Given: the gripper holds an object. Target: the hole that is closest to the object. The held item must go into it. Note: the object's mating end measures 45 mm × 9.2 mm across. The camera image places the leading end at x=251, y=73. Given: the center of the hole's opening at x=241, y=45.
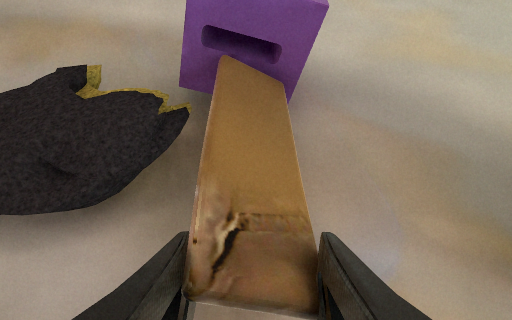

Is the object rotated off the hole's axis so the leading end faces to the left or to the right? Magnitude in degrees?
Left, 3°
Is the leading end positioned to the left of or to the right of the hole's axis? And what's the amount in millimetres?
Right, 8.0 mm
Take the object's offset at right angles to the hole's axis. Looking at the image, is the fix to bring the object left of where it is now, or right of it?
The fix is to bring it left.
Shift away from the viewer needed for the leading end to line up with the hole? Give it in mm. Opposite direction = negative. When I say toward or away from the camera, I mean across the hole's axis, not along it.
-15.5
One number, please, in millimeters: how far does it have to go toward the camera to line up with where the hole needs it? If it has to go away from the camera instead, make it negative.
+15.5 mm
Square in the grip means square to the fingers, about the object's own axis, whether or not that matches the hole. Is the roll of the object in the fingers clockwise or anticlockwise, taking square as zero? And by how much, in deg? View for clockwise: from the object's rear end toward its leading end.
Clockwise, 28°
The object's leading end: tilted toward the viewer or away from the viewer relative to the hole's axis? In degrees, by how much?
Away, 6°
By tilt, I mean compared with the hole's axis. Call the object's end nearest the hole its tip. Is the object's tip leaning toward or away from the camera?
It's leaning away from the camera.
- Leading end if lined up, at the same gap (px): x=241, y=49
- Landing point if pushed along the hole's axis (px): x=252, y=69
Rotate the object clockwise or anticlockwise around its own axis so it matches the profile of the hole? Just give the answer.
Anticlockwise
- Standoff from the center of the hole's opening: 5.0 mm
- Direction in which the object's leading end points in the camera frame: [-0.03, -0.66, 0.75]
